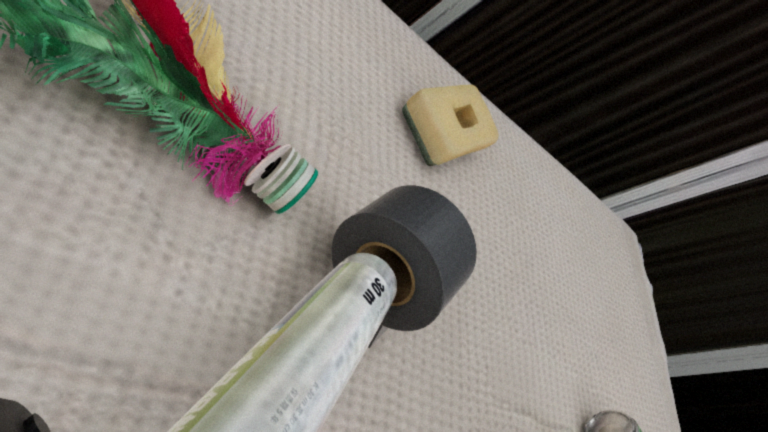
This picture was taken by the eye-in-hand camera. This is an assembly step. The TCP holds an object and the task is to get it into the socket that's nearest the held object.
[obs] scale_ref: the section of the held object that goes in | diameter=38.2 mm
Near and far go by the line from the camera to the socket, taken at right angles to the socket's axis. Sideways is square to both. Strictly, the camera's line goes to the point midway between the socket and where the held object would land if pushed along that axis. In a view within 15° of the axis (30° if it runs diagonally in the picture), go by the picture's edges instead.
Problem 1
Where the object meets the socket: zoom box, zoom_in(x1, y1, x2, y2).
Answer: zoom_in(70, 32, 470, 432)
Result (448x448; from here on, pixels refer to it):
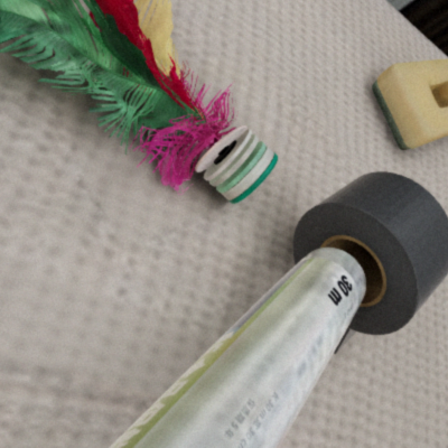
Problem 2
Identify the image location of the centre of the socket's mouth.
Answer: (351, 271)
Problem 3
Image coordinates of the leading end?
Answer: (332, 280)
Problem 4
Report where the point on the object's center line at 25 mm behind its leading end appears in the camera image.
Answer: (316, 300)
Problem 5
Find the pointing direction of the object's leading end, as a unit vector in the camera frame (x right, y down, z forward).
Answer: [0.26, -0.26, 0.93]
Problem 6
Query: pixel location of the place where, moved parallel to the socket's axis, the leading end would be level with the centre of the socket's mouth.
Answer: (347, 266)
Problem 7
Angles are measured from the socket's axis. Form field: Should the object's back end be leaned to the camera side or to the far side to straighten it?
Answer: The back end should be leaned 19° to the far side.
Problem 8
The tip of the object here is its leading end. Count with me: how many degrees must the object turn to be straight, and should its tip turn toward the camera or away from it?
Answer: 19 degrees, toward the camera.
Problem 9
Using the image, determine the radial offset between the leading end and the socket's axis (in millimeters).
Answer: 3.3 mm
